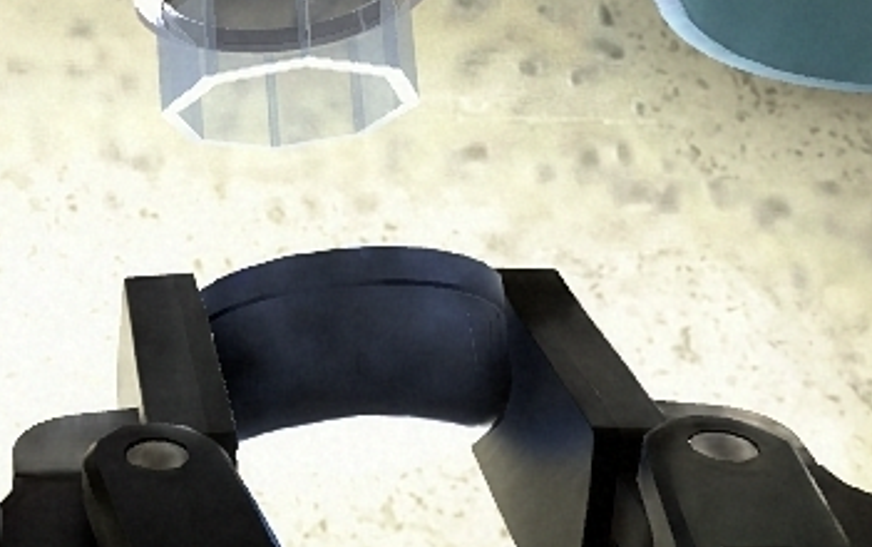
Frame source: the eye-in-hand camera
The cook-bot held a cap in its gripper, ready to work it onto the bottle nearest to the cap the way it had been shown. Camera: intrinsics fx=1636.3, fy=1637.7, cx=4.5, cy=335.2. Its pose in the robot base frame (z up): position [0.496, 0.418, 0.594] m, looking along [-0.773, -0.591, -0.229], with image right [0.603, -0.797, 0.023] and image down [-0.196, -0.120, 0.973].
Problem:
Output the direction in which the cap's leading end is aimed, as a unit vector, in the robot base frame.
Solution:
[-0.07, -0.04, -1.00]

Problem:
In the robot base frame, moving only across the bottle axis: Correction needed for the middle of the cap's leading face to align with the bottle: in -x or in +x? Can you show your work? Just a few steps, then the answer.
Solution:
Move right ≈ -3.6 mm, along [0.75, -0.66, 0.00]
Move away from the camera ≈ 0.2 mm, along [-0.66, -0.75, 0.00]
x: -3.6 × 0.75 + 0.2 × -0.66 = -2.8 mm
Answer: -x

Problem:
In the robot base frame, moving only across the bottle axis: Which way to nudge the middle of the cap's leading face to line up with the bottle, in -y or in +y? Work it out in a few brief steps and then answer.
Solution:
Move right ≈ -3.6 mm, along [0.75, -0.66, 0.00]
Move away from the camera ≈ 0.2 mm, along [-0.66, -0.75, 0.00]
y: -3.6 × -0.66 + 0.2 × -0.75 = 2.2 mm
Answer: +y

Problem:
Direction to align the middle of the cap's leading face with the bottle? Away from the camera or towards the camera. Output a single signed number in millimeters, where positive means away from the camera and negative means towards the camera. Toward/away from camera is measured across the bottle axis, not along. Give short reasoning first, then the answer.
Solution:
Leading end at [339, 300], bottle at [290, 109]
Gap along the axis ≈ 21.1 mm
Pushed straight on, it lands at [325, 105]
Its miss has a component of 0.8 px towards the camera
Scale that way ≈ 3.36 px/mm
Offset = 0.8 / 3.36 = 0.2 mm
Answer: 0.2

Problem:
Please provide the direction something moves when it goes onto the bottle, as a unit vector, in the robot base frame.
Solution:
[0.00, 0.00, -1.00]

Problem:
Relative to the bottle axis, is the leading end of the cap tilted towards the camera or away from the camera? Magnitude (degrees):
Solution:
Away, 4°

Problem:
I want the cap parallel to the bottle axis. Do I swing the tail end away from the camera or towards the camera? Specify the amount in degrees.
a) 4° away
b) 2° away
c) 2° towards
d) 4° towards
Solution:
a

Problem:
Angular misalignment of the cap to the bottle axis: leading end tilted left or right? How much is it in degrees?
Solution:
Left, 1°
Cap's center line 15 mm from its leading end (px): [353, 443]
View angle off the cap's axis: 72°
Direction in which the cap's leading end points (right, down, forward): [-0.03, -0.95, 0.30]
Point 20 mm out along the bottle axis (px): [302, 293]
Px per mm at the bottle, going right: 9.6
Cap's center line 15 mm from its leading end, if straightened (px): [349, 445]
